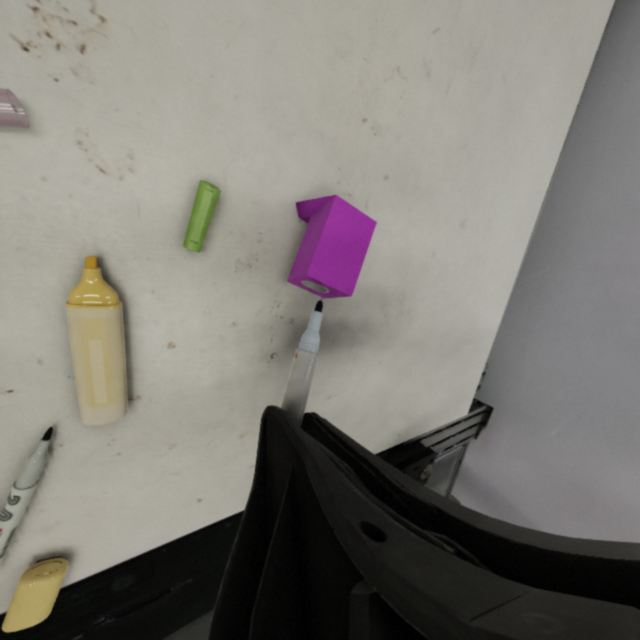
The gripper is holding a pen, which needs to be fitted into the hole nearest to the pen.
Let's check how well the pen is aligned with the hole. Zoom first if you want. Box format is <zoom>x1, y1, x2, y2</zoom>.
<zoom>290, 260, 410, 380</zoom>
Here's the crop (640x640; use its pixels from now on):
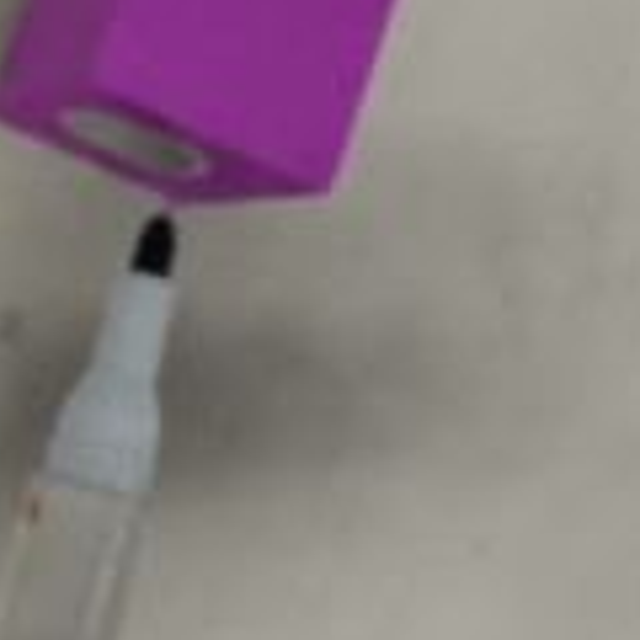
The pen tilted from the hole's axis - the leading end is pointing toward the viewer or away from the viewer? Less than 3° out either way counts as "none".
Away
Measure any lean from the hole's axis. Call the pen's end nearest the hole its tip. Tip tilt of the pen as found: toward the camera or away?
As found, the tip is tilted 6° away from the camera.
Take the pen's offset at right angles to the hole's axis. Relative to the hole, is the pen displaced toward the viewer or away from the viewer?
Toward the viewer
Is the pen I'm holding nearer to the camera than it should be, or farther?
It's nearer than it should be.
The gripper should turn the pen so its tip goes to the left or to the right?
So the tip goes to the right.
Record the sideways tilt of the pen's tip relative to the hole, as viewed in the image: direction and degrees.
Left, 5°
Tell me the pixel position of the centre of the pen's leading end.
[164, 216]
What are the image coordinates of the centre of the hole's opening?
[134, 143]
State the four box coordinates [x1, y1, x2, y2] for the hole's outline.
[70, 115, 198, 170]
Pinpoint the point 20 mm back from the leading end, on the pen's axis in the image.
[119, 389]
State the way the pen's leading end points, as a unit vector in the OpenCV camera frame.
[0.24, -0.95, 0.21]
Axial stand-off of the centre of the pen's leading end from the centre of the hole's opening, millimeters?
8.6 mm
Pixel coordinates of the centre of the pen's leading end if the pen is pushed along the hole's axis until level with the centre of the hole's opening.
[189, 144]
